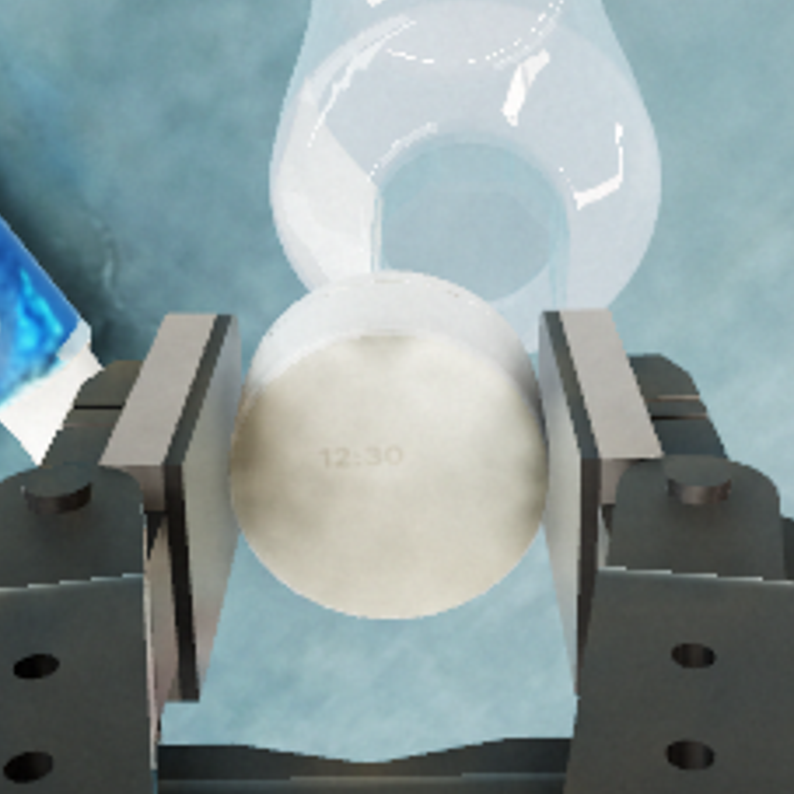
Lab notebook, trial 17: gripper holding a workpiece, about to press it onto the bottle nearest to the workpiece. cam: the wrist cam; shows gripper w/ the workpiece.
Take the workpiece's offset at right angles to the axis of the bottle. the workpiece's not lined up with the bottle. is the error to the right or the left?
to the left
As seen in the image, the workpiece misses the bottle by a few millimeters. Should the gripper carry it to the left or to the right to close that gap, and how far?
To the right, 8.8 mm
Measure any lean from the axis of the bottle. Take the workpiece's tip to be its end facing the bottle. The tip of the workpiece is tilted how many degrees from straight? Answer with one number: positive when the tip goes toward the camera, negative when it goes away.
-5°
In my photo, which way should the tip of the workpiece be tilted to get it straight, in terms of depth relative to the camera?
Toward the camera
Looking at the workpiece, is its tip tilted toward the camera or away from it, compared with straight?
away
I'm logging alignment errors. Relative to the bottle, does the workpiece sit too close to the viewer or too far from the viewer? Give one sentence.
It sits too far from the viewer.
